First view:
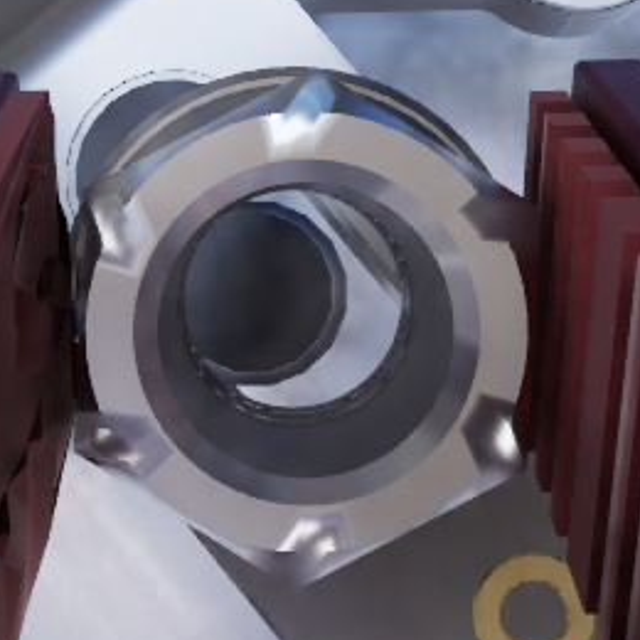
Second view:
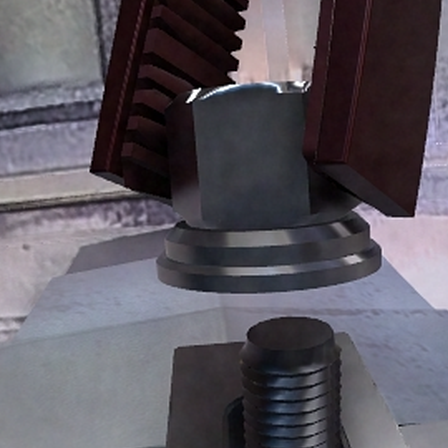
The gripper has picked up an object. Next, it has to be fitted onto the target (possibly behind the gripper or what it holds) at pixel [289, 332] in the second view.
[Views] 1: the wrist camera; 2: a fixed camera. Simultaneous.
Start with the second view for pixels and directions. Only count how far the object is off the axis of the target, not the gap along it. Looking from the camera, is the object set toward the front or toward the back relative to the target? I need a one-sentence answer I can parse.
It is set toward the back.

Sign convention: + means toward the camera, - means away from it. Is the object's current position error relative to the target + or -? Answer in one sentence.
The error is -.

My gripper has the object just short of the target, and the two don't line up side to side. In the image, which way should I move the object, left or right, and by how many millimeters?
Right, 2.5 mm

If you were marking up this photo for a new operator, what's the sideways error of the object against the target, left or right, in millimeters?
Left, 2.5 mm

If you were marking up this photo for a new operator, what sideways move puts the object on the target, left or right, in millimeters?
Right, 2.5 mm

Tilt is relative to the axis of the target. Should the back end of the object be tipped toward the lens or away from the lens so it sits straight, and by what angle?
Toward the lens, 6°

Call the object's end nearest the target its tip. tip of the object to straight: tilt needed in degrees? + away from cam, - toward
+6°
